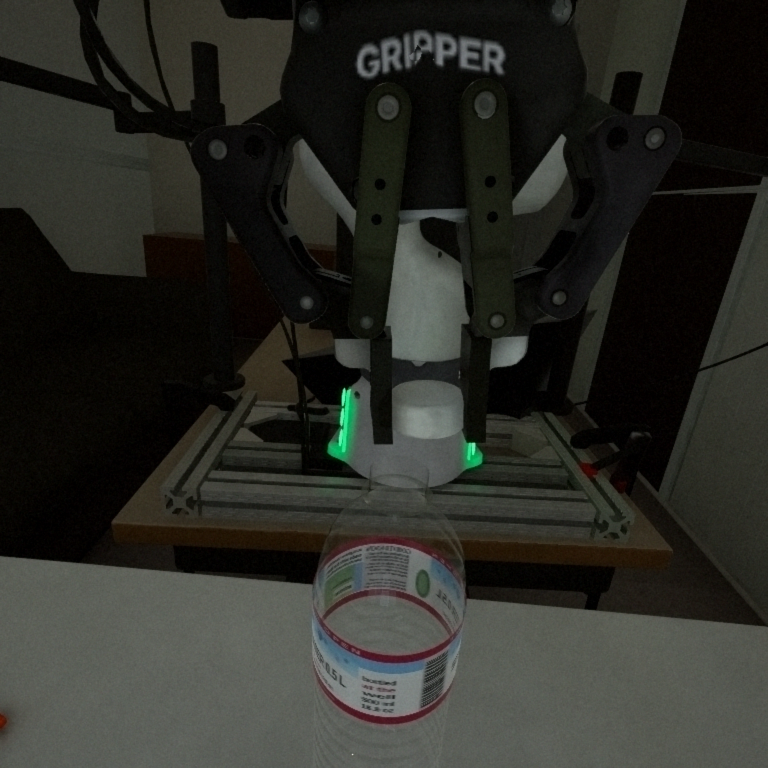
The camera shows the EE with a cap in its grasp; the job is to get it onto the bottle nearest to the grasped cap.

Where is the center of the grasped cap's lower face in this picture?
(426, 421)
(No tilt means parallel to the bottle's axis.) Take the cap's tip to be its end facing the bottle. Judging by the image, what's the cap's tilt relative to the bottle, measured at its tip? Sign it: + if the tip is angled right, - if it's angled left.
5°
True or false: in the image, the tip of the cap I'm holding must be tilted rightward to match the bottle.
False
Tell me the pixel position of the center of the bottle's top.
(399, 470)
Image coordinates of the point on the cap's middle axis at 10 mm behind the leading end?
(426, 396)
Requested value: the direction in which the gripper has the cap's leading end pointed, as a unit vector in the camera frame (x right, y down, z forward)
[0.02, 0.93, 0.37]
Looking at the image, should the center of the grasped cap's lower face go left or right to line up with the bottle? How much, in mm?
7.7 mm left
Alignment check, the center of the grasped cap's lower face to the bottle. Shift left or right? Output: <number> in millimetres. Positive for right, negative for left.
-7.7
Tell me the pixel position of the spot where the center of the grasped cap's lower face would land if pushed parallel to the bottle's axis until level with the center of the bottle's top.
(420, 467)
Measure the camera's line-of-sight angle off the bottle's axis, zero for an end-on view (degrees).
59
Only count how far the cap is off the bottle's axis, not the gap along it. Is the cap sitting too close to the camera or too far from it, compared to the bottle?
Too far
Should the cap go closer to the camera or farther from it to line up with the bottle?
Closer
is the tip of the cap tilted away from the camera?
yes
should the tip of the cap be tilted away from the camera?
no
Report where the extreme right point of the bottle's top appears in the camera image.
(429, 473)
